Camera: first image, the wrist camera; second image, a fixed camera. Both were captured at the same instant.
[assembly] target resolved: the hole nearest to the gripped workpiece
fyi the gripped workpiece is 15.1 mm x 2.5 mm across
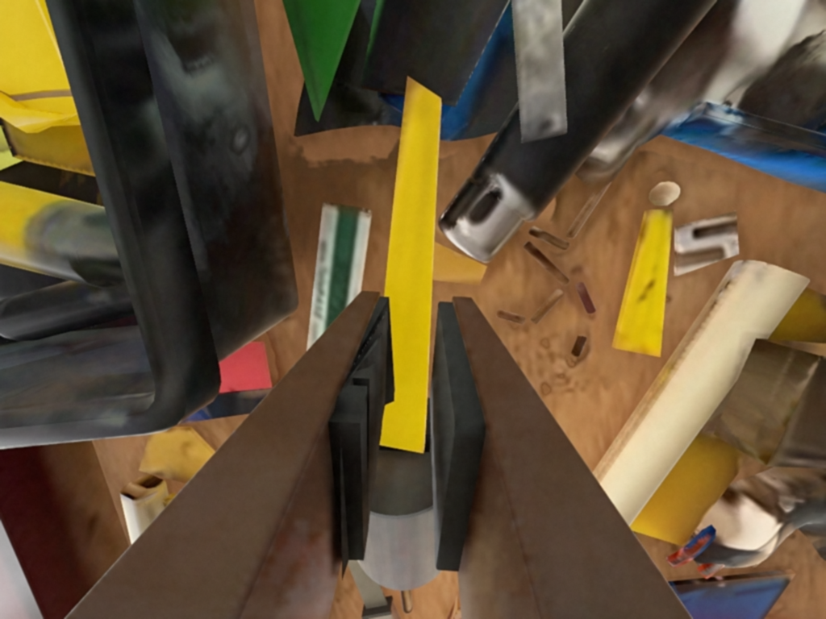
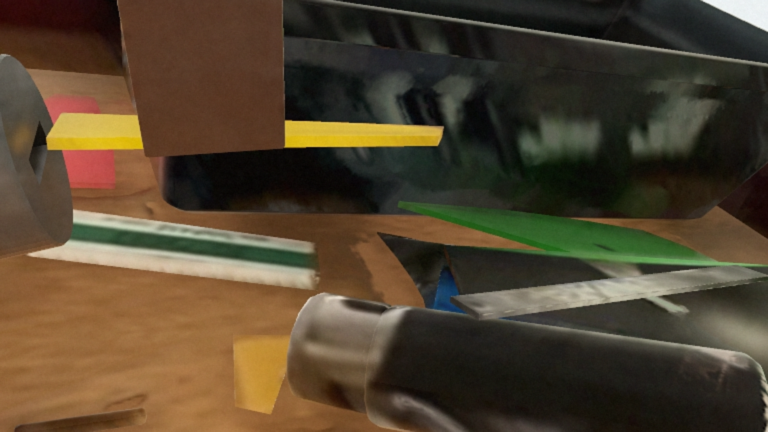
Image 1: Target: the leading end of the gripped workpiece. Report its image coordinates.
(397, 444)

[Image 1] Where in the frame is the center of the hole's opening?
(399, 441)

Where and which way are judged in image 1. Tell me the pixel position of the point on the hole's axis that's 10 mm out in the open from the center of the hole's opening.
(397, 419)

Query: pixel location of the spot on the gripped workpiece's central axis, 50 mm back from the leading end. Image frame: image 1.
(411, 266)

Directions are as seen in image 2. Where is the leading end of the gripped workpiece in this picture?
(54, 130)

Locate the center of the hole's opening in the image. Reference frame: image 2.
(39, 151)

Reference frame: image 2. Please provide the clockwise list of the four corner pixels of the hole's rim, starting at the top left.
(39, 120), (49, 144), (39, 185), (28, 160)

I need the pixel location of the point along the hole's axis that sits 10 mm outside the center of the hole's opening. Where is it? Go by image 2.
(90, 141)

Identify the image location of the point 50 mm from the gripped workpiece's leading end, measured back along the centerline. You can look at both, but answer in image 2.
(300, 134)

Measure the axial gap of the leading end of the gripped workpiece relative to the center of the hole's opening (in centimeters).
0.43 cm

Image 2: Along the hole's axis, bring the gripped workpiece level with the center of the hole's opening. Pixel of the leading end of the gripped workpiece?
(32, 134)

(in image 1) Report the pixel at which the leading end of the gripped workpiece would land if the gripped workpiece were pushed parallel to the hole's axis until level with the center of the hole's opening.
(397, 454)

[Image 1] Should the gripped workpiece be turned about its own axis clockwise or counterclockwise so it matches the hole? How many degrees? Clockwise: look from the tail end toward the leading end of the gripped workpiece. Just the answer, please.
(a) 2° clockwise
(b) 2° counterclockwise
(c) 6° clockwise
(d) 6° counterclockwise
d

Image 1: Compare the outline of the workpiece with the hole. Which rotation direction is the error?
Clockwise

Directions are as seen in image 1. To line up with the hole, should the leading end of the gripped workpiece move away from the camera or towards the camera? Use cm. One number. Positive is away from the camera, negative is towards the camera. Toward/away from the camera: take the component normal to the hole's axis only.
0.38

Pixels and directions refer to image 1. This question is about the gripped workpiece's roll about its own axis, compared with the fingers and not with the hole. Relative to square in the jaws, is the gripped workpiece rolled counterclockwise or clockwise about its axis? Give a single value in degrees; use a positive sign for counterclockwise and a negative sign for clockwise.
-7

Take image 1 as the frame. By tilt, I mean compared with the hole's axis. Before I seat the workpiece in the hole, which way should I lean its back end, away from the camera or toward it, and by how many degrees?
Toward the camera, by 11 degrees.

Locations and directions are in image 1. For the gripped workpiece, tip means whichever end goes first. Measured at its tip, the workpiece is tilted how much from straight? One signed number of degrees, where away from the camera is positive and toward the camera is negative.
-11°

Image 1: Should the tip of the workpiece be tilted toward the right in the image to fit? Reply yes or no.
yes

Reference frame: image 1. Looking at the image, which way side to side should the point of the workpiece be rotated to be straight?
Right
